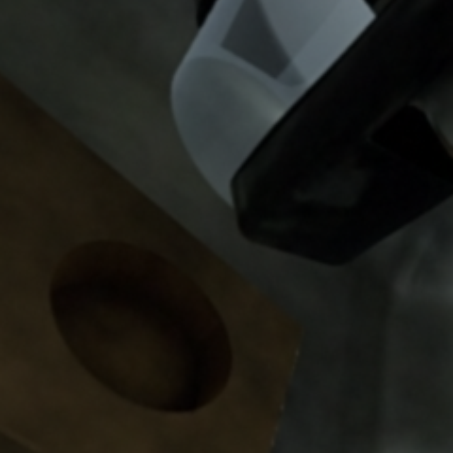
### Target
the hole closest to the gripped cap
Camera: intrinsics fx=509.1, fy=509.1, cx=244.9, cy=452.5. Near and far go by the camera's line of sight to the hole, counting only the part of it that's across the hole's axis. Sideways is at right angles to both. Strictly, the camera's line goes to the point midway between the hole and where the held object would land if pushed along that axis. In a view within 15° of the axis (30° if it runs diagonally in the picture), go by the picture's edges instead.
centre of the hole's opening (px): [150, 323]
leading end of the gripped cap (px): [258, 148]
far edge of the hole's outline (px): [186, 274]
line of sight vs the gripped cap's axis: 59 degrees
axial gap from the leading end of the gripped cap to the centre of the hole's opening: 21.9 mm
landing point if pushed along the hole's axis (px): [185, 246]
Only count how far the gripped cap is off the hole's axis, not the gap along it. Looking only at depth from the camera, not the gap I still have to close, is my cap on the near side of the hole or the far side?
It's on the far side.
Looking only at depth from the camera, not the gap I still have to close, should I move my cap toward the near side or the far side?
Toward the near side.
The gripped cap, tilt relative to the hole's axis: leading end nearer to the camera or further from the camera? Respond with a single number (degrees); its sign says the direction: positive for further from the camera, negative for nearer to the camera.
7
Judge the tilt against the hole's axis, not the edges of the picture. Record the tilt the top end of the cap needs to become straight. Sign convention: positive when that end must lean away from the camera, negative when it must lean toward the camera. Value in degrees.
7°
